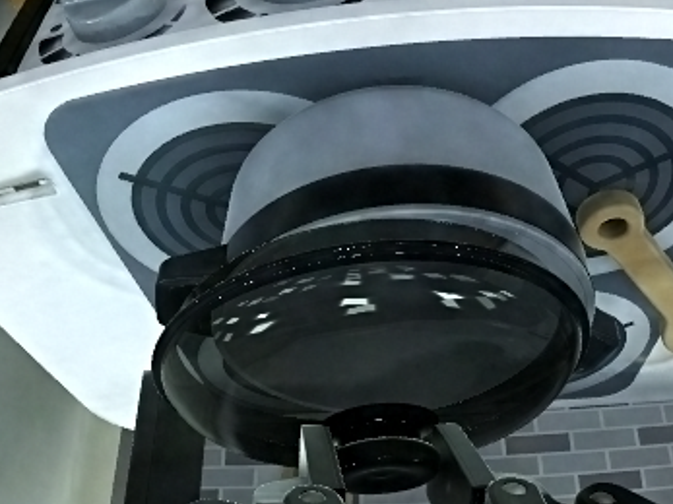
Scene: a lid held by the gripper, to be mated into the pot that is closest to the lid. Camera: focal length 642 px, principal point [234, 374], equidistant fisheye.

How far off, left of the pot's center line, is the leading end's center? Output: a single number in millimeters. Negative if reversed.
10.5
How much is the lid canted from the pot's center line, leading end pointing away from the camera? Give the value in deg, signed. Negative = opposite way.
-1
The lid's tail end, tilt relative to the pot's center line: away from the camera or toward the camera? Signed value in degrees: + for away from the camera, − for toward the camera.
1
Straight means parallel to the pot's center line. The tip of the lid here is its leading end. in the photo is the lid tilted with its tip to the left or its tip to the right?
left
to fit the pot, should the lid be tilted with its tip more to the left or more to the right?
right
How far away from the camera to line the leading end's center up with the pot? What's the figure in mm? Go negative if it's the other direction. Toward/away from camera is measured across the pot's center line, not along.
22.9
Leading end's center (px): [370, 345]
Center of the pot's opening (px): [405, 340]
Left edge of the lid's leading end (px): [182, 365]
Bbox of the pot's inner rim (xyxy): [221, 219, 586, 414]
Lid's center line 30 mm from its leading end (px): [379, 446]
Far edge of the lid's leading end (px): [377, 419]
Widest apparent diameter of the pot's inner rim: 366 px
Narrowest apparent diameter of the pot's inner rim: 195 px
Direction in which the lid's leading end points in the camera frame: [0.01, -0.89, 0.45]
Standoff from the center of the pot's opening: 14.2 mm
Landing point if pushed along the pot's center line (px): [368, 303]
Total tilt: 4°
